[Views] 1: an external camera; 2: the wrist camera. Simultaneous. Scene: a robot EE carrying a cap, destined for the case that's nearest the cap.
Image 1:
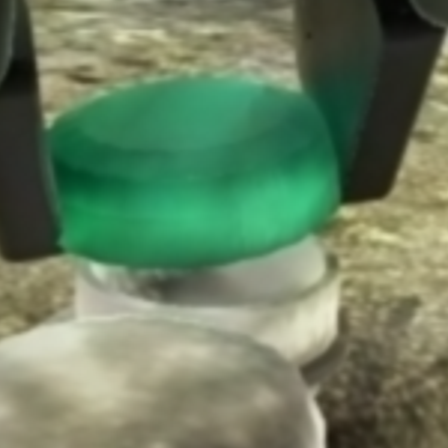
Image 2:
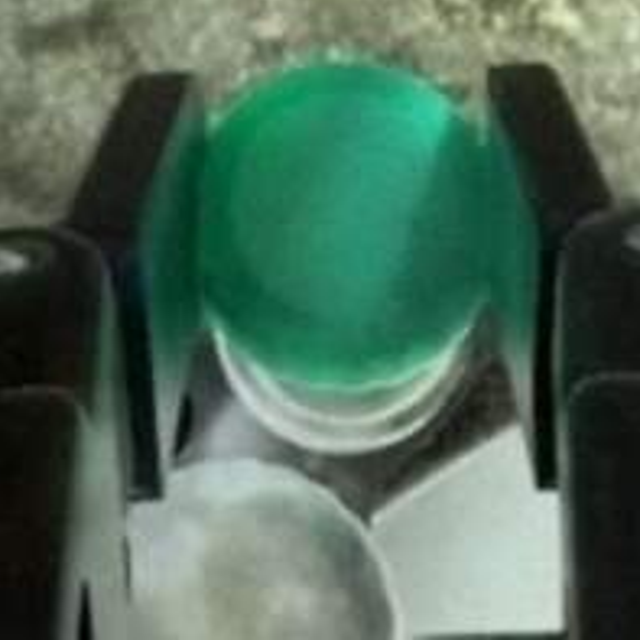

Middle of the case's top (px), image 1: [209, 257]
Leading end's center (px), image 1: [192, 202]
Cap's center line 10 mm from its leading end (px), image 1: [185, 113]
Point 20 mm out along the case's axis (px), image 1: [212, 68]
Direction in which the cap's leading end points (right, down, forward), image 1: [0.03, 0.92, 0.38]
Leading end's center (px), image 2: [342, 228]
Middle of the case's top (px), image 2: [349, 297]
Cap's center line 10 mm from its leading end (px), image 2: [343, 200]
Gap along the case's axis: 4.1 mm
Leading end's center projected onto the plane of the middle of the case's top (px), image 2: [338, 241]
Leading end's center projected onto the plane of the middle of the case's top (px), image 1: [192, 238]

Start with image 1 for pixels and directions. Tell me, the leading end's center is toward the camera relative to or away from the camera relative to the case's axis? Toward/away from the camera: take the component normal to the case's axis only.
Away

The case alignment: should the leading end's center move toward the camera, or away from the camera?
Toward

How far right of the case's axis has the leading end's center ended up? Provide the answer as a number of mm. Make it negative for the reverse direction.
-1.8

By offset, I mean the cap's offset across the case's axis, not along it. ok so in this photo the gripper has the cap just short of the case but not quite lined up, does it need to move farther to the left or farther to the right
farther to the right

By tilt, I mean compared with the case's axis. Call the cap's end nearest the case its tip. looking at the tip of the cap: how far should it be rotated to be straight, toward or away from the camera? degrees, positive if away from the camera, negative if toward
-4.4°

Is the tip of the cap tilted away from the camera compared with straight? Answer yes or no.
yes

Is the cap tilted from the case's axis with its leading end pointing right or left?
Right
